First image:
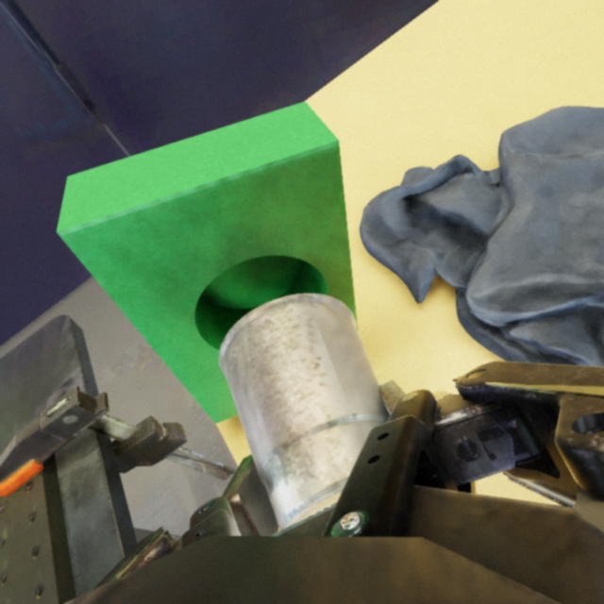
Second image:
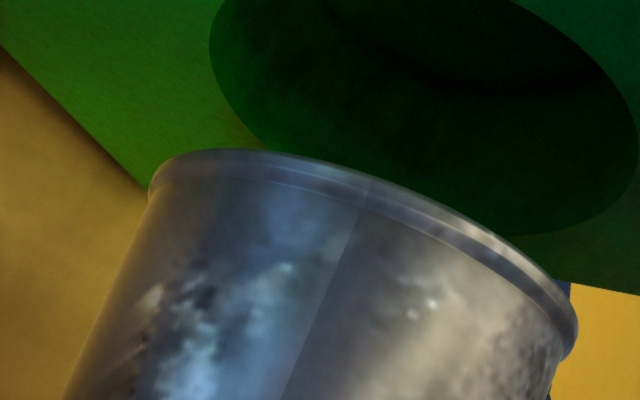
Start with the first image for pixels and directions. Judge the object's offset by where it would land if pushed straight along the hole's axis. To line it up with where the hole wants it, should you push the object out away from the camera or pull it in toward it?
Pull in
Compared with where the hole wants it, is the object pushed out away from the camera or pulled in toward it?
Pushed out
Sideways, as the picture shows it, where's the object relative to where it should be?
Too far right
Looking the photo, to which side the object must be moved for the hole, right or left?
Left
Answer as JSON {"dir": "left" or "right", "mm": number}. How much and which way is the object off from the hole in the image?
{"dir": "right", "mm": 5.6}
